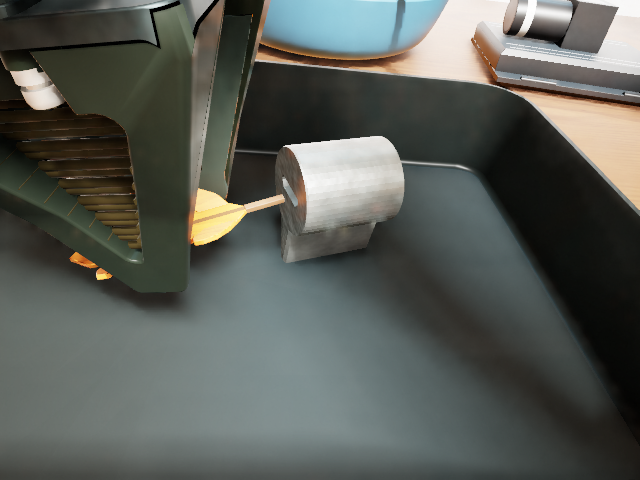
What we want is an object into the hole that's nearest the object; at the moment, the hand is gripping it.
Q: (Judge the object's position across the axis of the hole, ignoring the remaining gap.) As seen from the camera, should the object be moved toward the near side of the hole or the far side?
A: far
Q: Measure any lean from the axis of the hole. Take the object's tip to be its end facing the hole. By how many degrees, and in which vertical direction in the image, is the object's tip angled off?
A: 7° up
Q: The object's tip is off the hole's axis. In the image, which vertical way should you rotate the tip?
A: Down
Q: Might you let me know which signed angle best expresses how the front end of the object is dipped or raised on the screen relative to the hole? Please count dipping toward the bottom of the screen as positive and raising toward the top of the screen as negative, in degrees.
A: -7°
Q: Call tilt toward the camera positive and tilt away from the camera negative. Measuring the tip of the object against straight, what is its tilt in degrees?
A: +5°
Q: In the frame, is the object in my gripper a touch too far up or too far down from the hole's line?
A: down
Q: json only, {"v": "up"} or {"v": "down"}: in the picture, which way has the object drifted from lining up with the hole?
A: {"v": "down"}
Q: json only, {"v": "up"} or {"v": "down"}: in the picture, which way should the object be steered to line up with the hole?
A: {"v": "up"}
